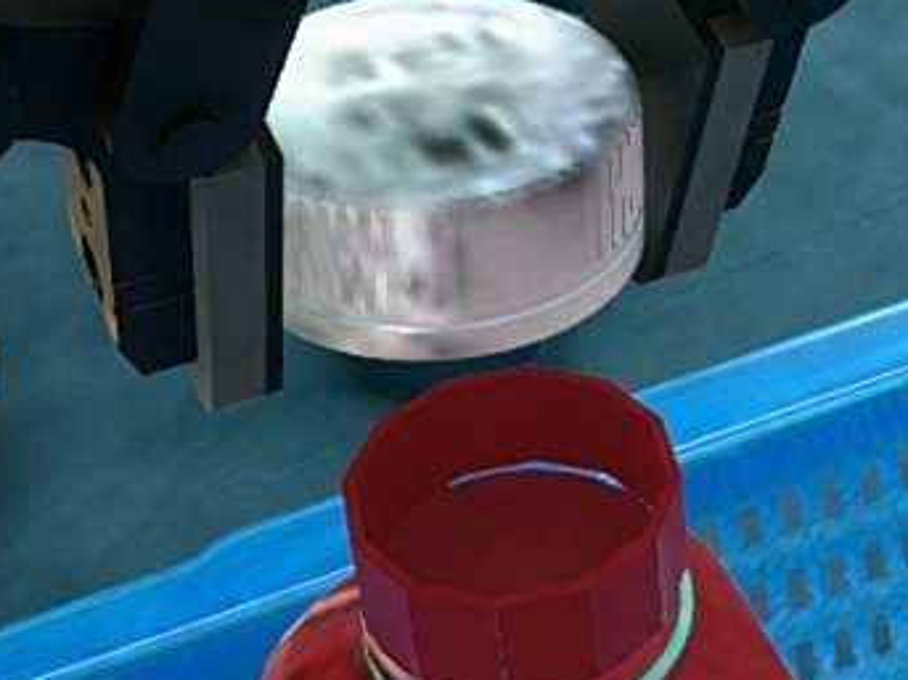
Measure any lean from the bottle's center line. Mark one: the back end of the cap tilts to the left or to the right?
right

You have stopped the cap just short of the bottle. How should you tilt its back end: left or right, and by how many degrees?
Left, 3°

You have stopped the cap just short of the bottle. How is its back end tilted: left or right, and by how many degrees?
Right, 3°

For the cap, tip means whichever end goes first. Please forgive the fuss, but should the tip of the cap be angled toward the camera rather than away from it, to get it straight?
No

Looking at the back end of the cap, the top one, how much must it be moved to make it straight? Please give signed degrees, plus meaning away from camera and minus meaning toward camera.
-2°

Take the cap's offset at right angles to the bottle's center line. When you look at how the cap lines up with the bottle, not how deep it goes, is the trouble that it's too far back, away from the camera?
Yes

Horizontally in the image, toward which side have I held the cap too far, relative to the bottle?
The left.

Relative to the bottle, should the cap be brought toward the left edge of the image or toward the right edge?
It should be brought toward the right edge.
